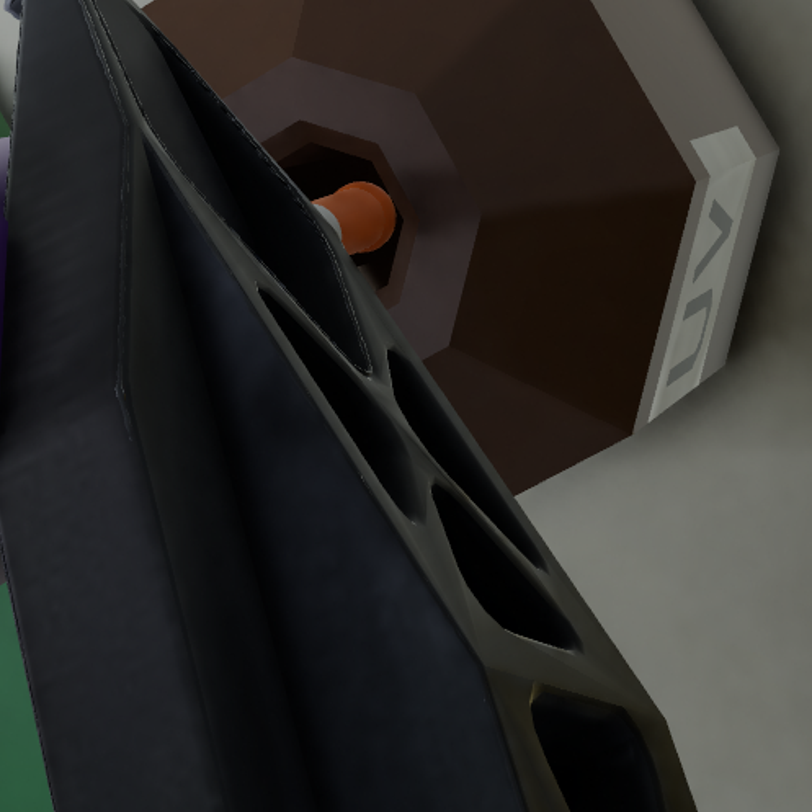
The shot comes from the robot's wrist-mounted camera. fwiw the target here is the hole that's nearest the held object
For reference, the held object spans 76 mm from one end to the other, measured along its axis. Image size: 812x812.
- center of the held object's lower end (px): [371, 212]
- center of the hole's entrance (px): [314, 230]
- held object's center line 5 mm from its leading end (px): [347, 222]
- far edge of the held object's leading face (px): [342, 221]
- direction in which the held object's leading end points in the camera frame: [0.39, 0.02, 0.92]
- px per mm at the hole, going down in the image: 14.9
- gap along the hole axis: 2.9 mm
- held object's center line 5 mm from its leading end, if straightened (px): [347, 219]
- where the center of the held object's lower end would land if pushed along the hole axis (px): [385, 209]
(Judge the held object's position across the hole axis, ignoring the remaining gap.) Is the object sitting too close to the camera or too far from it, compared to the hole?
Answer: Too close
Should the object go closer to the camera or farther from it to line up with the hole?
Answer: Farther
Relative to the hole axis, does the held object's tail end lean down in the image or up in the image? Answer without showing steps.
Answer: down
